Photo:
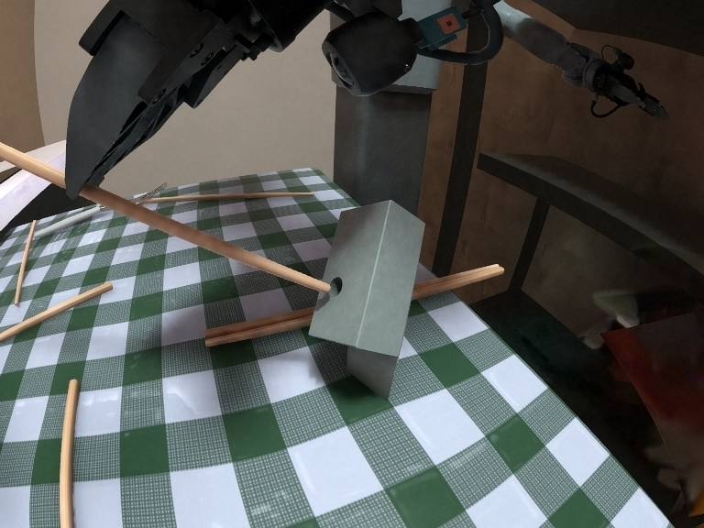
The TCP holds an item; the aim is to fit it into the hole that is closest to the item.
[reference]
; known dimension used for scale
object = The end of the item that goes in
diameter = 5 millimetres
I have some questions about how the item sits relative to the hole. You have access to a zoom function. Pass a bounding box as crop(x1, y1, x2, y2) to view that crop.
crop(280, 230, 380, 330)
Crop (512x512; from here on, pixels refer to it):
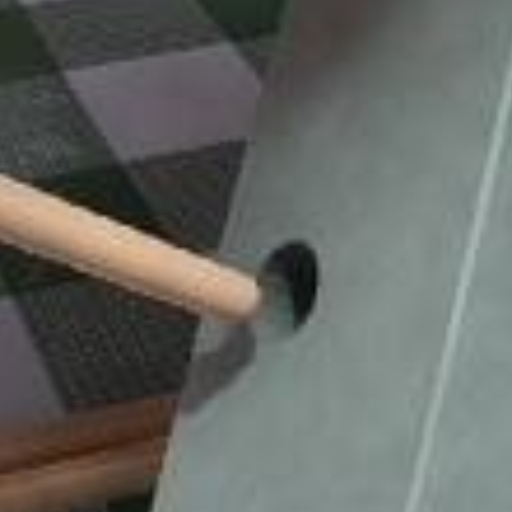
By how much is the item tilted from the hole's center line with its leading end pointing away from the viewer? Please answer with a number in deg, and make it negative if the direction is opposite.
-14.9
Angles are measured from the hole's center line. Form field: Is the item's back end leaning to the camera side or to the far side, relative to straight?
The back end leans 14.9° to the far side.
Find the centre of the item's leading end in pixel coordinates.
(252, 305)
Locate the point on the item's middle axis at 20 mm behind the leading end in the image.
(44, 225)
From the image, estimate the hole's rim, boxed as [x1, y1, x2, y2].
[248, 241, 319, 345]
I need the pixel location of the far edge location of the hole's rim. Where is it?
(253, 282)
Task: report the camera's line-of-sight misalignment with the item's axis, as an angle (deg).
69.8 degrees
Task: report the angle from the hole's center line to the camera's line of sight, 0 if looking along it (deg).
54.1 degrees
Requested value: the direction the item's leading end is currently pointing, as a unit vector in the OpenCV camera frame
[0.85, 0.36, 0.38]
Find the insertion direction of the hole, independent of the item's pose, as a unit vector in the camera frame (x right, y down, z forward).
[0.73, 0.33, 0.60]
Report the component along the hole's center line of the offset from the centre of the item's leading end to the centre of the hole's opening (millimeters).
2.5 mm
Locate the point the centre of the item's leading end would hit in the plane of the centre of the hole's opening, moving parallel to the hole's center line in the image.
(273, 313)
